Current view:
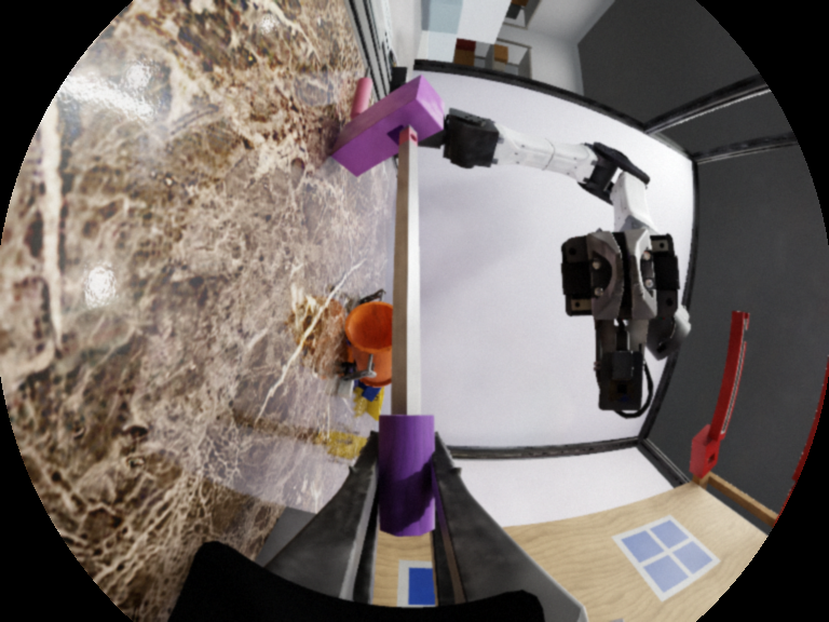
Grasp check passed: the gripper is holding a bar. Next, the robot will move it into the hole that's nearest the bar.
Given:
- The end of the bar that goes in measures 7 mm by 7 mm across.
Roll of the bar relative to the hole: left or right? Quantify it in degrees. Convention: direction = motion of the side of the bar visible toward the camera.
Unclear from this view: probably between 15 degrees left and 13 degrees right. I'd look again from closer, or from another side.
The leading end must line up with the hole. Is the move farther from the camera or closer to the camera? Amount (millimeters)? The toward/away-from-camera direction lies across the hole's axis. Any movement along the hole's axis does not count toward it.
Farther, 8.9 mm
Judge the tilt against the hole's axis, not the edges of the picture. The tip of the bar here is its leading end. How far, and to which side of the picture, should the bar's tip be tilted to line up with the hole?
5° to the right
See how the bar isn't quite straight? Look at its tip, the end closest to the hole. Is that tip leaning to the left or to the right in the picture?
Left
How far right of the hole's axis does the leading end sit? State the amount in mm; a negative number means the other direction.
+3.7
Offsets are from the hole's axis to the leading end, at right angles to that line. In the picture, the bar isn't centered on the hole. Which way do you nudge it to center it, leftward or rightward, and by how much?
Leftward, 3.7 mm
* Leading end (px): (408, 126)
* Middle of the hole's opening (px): (399, 135)
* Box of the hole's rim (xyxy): [386, 124, 413, 146]
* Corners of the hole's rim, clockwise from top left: (386, 133), (401, 124), (413, 137), (398, 146)
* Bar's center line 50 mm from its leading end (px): (407, 185)
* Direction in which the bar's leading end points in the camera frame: [0.00, -0.93, 0.36]
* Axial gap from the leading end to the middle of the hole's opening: 2.2 mm
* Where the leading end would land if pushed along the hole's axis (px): (408, 124)
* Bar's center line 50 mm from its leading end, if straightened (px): (396, 185)
